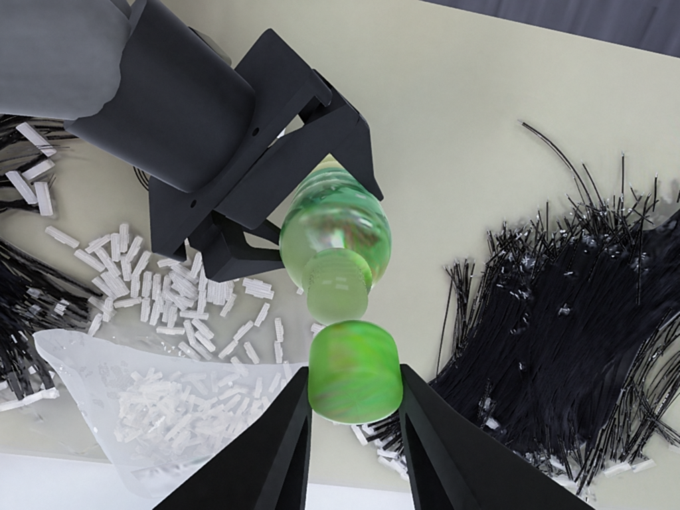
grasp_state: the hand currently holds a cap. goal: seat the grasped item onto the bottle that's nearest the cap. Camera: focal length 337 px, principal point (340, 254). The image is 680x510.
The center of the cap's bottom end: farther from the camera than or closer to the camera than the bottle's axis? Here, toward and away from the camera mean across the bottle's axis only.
Farther

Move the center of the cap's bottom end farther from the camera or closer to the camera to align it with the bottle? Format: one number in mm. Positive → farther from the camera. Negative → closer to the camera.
-7.3

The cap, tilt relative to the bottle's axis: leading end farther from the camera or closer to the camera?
Closer

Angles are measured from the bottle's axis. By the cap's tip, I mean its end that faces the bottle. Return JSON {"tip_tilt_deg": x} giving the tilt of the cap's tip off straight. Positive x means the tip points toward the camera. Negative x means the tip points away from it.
{"tip_tilt_deg": 11.4}
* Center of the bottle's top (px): (337, 302)
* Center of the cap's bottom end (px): (353, 349)
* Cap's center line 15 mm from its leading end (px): (354, 388)
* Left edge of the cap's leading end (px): (309, 351)
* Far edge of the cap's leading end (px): (353, 376)
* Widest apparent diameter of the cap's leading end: 86 px
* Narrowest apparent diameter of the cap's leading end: 57 px
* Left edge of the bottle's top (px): (306, 303)
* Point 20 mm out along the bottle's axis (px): (337, 333)
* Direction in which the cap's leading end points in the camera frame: [-0.01, -0.57, 0.82]
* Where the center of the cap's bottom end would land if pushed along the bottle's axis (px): (350, 317)
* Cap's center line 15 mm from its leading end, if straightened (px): (355, 382)
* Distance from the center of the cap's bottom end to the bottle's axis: 8.8 mm
